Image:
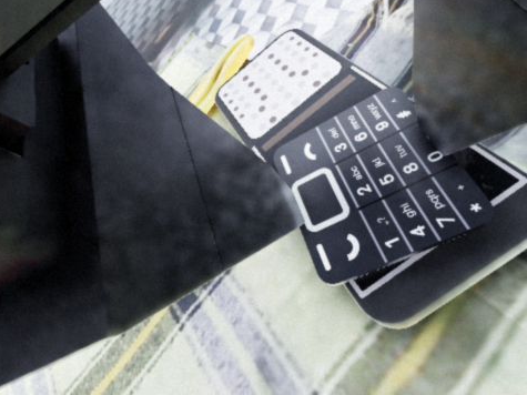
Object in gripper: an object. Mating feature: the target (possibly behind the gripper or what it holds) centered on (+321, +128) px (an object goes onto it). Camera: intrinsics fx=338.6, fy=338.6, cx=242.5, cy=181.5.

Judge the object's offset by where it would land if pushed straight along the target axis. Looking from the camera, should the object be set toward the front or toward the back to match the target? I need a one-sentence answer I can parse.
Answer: It should be set toward the back.
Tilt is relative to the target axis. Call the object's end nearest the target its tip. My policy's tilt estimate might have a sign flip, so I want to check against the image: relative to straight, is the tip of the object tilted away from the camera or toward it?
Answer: The tip is tilted away from the camera.
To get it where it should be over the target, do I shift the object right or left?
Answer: left
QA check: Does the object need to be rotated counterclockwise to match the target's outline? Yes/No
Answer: Yes
